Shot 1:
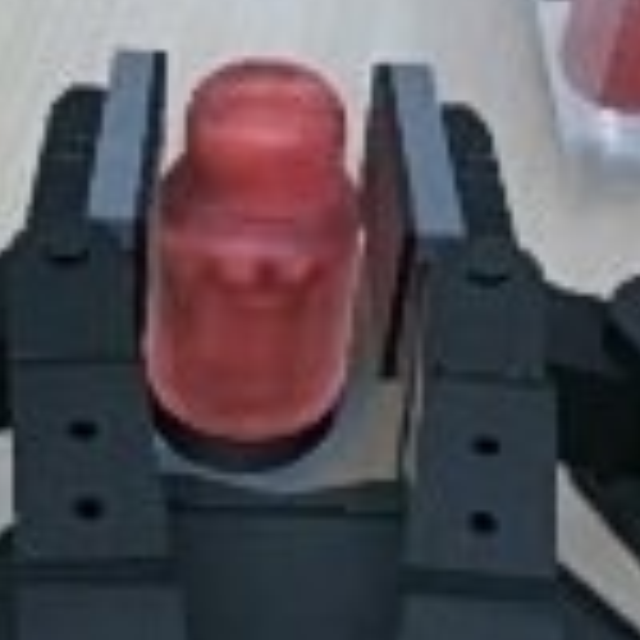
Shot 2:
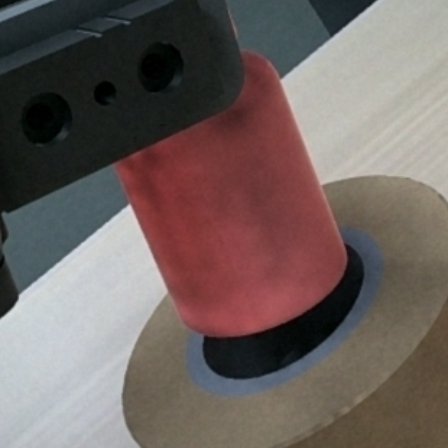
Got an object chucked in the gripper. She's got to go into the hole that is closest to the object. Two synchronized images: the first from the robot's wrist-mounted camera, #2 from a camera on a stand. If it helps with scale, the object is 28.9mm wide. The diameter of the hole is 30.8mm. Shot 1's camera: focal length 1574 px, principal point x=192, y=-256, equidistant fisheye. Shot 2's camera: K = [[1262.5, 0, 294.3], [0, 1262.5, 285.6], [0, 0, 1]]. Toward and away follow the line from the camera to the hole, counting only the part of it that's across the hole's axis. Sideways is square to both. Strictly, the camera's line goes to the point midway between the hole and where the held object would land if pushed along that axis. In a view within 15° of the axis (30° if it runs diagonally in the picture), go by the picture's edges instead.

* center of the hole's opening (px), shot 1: x=242, y=382
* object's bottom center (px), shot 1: x=245, y=367
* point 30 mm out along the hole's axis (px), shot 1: x=248, y=281
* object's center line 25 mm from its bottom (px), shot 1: x=255, y=248
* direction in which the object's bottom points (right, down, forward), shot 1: [-0.03, 0.90, 0.44]
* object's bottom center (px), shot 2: x=263, y=286
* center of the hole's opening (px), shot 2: x=281, y=307
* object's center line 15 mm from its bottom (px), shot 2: x=231, y=207
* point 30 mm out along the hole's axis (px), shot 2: x=180, y=174
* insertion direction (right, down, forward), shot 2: [0.51, 0.68, 0.53]
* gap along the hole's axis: 5 mm
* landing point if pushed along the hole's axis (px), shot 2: x=281, y=309
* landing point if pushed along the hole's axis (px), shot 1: x=244, y=384
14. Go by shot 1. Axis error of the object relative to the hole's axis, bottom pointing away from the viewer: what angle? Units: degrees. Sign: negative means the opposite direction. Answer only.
-14
